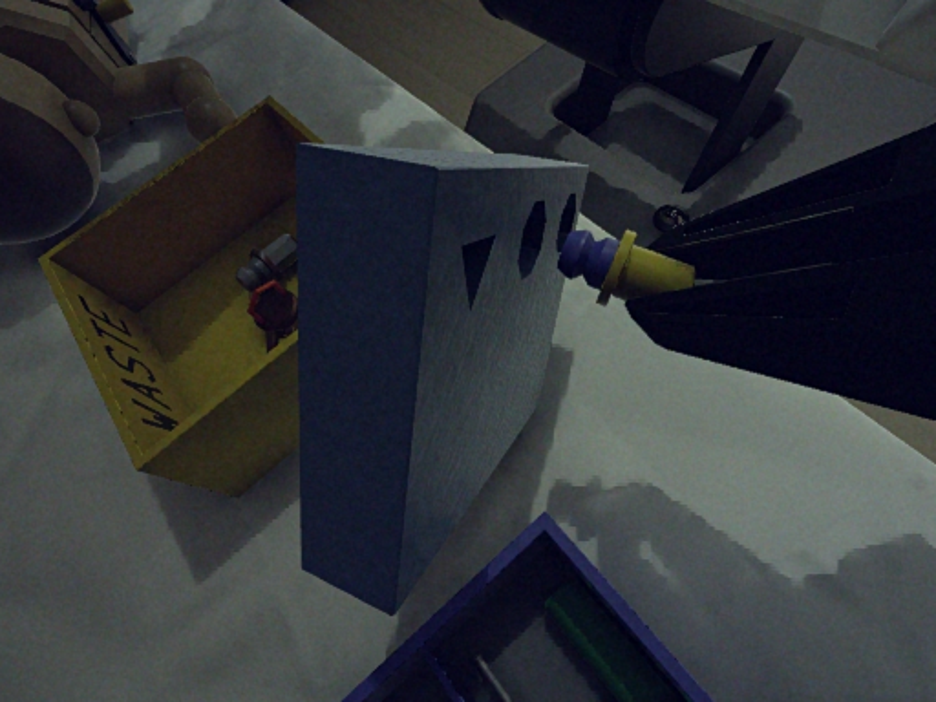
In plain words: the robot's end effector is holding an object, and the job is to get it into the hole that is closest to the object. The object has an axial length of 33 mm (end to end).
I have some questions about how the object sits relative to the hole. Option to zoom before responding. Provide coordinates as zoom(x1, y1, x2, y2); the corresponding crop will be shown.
zoom(450, 80, 720, 350)
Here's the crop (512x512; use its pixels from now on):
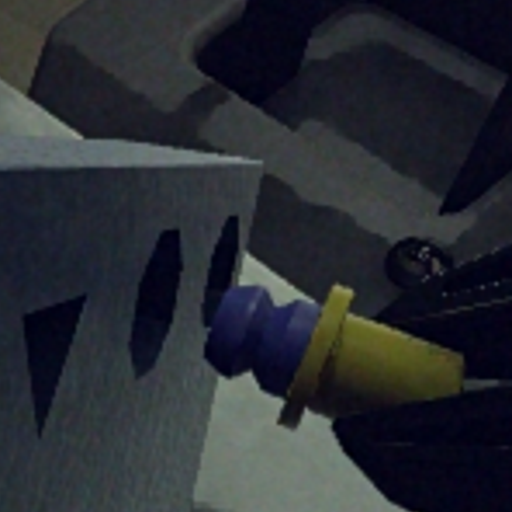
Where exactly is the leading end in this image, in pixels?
(216, 322)
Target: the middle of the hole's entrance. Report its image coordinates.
(157, 304)
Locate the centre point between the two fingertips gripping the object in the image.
(377, 392)
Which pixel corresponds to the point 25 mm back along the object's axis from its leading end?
(389, 384)
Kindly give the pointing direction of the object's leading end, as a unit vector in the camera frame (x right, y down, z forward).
[-0.90, -0.38, 0.20]
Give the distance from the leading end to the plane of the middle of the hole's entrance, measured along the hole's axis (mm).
7.2 mm
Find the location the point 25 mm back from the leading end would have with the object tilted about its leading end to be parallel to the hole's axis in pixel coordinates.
(398, 361)
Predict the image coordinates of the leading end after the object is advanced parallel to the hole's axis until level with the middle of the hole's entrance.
(168, 312)
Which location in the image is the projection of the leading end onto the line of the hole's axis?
(207, 315)
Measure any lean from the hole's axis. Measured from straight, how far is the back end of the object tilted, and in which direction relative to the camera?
5°, away from the camera
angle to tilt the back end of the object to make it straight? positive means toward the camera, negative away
+5°
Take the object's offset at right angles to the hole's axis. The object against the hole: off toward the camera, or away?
away
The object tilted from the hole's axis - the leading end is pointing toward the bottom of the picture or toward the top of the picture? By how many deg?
up, 8°
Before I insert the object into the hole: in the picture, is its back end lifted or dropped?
Dropped
